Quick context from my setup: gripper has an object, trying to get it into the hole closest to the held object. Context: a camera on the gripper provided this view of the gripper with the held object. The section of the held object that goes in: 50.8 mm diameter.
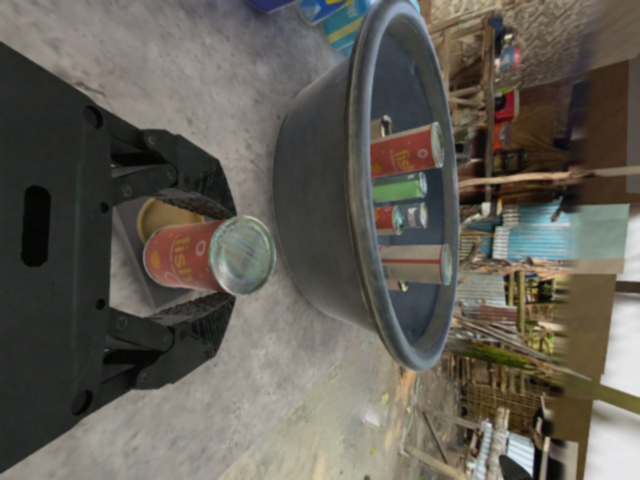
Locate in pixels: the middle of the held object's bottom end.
(177, 255)
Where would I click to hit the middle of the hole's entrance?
(174, 226)
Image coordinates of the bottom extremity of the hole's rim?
(176, 256)
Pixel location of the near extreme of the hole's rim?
(140, 226)
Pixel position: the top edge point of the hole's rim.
(172, 195)
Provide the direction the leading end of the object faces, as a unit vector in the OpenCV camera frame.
[-0.81, 0.04, 0.58]
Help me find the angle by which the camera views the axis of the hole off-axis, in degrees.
27 deg
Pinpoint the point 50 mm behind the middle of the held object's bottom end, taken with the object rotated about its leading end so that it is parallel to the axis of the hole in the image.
(213, 256)
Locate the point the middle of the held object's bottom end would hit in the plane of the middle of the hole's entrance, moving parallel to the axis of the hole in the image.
(171, 255)
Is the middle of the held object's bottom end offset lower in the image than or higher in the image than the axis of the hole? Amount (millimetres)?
Lower, 25 mm
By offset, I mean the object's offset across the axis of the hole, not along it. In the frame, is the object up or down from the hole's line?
It's down from the line in the frame.
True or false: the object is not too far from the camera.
True
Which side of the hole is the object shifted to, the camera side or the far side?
The camera side, 4 mm.
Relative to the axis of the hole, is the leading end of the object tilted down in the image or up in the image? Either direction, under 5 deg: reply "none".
none
